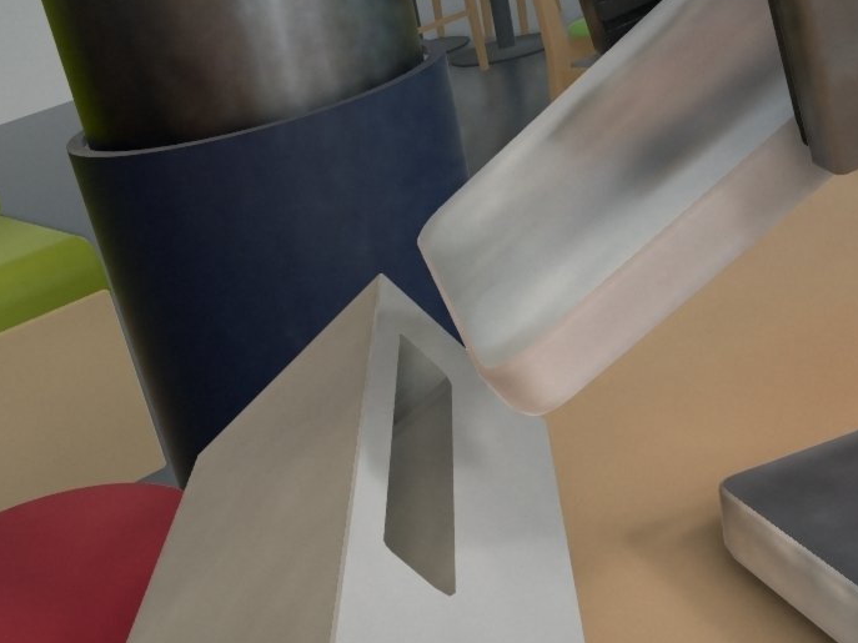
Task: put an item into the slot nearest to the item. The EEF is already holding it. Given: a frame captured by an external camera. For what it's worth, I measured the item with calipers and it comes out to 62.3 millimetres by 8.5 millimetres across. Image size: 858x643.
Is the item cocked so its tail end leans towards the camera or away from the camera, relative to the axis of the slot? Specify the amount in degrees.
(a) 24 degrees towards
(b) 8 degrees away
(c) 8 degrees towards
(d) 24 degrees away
b
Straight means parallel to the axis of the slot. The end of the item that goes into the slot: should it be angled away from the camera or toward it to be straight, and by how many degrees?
Away from the camera, 8°
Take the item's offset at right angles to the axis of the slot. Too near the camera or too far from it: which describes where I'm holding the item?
Too near the camera.
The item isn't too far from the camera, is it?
No, it isn't.
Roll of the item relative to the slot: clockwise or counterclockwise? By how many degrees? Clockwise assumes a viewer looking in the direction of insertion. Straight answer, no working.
5 degrees counterclockwise
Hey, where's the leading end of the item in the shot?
[460, 318]
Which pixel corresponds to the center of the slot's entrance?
[423, 446]
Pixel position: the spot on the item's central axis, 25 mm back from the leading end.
[608, 185]
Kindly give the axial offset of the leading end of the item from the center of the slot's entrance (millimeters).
18
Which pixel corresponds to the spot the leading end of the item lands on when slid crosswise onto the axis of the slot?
[517, 362]
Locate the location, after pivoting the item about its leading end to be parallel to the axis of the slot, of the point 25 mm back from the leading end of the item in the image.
[604, 181]
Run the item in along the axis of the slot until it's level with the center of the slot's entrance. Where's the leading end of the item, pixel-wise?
[365, 407]
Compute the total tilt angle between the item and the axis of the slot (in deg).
8
